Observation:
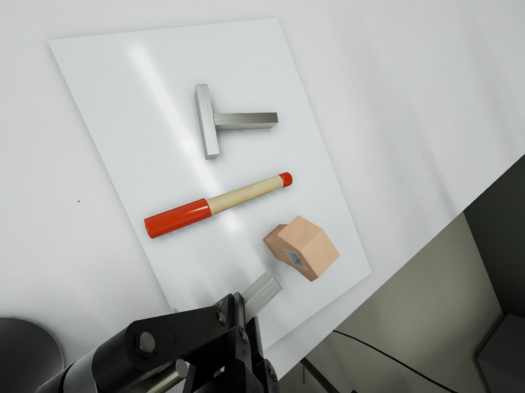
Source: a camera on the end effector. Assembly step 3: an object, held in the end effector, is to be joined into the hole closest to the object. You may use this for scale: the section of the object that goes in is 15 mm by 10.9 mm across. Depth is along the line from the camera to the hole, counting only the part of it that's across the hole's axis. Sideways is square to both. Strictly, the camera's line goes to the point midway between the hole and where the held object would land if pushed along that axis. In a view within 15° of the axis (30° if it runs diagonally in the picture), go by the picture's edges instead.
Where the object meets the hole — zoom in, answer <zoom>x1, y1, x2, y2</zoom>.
<zoom>230, 220, 340, 330</zoom>
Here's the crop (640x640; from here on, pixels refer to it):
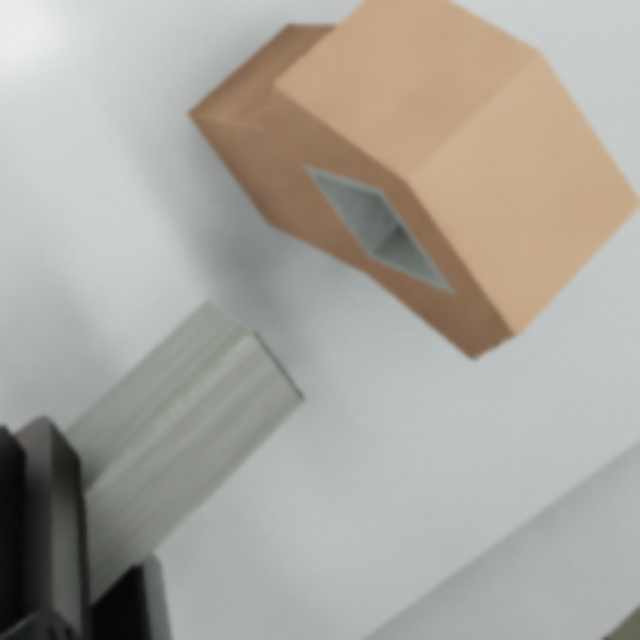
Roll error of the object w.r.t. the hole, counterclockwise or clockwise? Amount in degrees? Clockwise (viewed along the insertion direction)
0 degrees
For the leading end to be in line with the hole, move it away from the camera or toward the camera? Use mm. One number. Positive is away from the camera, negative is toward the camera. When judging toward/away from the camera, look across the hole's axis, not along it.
4.7
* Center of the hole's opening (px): [374, 226]
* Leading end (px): [255, 346]
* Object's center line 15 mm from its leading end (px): [162, 435]
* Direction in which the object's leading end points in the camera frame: [0.75, -0.58, 0.32]
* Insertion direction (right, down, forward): [0.74, -0.59, 0.33]
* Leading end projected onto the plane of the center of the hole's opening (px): [383, 221]
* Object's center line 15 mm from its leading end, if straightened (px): [163, 436]
